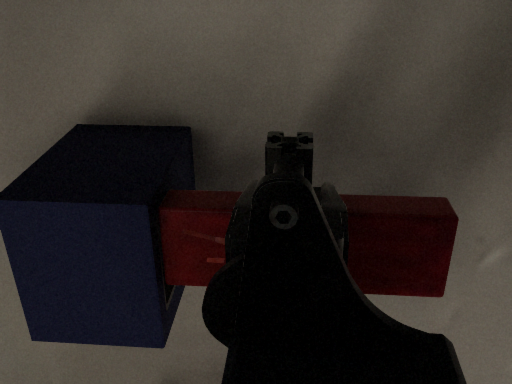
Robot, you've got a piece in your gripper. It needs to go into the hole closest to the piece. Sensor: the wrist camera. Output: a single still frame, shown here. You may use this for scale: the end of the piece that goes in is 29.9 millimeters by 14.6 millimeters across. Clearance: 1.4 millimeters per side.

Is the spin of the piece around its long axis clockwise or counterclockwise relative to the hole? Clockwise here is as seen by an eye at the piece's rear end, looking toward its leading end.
Clockwise

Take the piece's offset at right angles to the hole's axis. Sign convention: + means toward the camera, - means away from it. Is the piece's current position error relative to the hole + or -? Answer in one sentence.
The error is +.

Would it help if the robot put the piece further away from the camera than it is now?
Yes

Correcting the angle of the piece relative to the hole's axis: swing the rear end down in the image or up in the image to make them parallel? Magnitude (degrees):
Up, 1 degree

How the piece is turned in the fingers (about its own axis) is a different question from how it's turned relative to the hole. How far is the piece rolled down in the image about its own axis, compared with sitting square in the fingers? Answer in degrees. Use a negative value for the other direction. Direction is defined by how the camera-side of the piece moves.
-1

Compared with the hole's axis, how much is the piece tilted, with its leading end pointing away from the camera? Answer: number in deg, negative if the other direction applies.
0

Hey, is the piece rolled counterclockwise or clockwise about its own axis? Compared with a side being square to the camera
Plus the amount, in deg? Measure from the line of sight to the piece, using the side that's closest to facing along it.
Counterclockwise, 31 degrees

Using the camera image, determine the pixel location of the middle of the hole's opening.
[168, 251]

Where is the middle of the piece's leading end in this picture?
[165, 236]

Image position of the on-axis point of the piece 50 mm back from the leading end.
[315, 244]

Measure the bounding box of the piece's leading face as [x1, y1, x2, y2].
[156, 188, 173, 285]

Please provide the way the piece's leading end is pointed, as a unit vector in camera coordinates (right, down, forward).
[-1.00, -0.05, 0.08]

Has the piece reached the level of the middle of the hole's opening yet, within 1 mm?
Yes

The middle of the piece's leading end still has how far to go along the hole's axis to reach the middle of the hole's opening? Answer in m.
0.0007 m

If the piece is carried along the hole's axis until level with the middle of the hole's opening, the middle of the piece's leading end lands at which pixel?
[163, 236]

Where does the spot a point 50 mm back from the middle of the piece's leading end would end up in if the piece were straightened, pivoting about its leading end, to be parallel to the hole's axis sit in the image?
[316, 242]

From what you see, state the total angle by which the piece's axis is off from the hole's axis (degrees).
1 degree
